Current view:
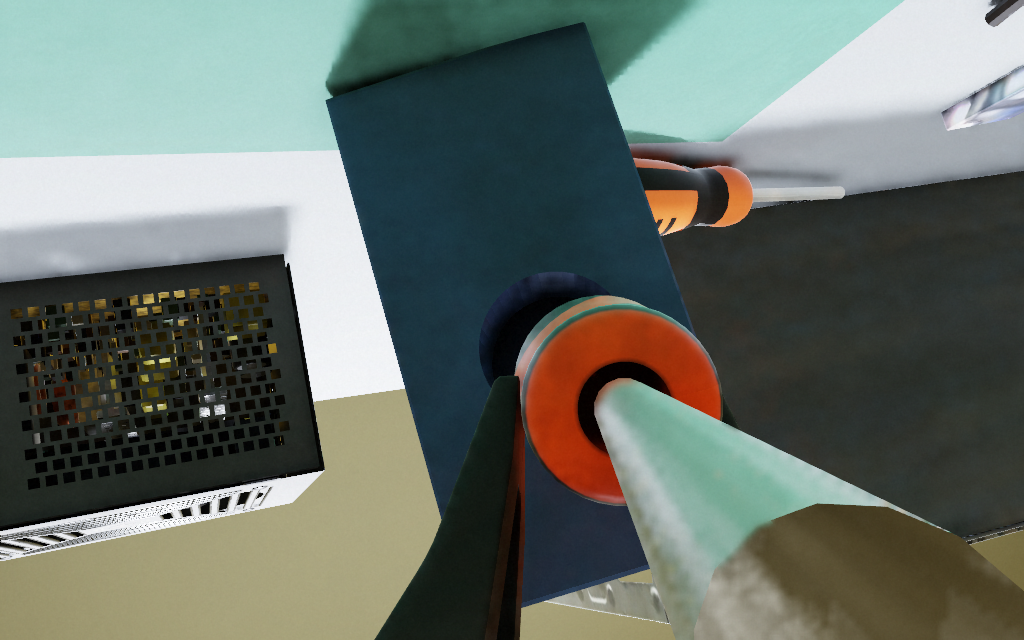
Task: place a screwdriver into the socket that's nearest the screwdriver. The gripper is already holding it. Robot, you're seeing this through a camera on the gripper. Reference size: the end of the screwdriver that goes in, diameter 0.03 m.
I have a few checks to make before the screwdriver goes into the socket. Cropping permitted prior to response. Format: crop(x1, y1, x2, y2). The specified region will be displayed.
crop(290, 40, 830, 580)
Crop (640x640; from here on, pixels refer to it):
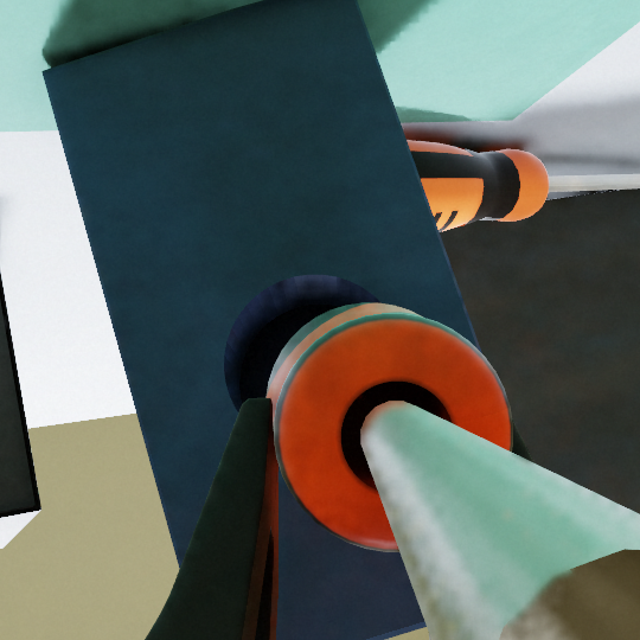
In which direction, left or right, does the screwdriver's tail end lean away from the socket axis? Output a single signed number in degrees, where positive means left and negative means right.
-1
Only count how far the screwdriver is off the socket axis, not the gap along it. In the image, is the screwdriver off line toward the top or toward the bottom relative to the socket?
Toward the bottom
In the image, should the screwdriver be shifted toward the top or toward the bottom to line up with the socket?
Toward the top
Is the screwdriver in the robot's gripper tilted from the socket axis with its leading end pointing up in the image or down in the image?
Up
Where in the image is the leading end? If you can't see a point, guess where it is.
x=359, y=395
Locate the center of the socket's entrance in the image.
x=314, y=362
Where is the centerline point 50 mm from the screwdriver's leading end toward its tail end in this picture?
x=368, y=405
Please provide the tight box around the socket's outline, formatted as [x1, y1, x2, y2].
[224, 275, 404, 452]
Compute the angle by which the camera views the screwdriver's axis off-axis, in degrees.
2°
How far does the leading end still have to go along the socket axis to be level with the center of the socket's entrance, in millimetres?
Hard to tell when looking along the axis: roughly 0 to 5 mm. A side view would help.
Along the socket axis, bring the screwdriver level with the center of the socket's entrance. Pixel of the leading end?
x=359, y=397
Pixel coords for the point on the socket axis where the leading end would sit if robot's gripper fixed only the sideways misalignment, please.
x=313, y=360
